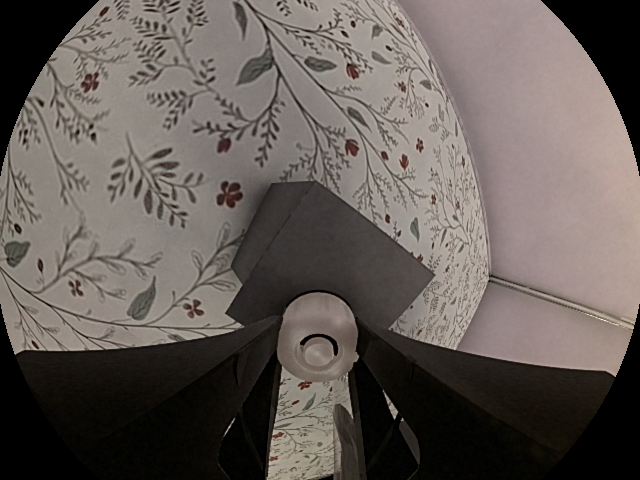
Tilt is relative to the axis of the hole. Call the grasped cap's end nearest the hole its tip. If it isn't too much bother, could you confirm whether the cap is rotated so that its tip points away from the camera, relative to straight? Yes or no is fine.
Yes
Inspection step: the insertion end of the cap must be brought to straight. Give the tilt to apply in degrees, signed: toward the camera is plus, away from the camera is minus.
10°
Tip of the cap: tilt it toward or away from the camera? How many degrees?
Toward, 10°
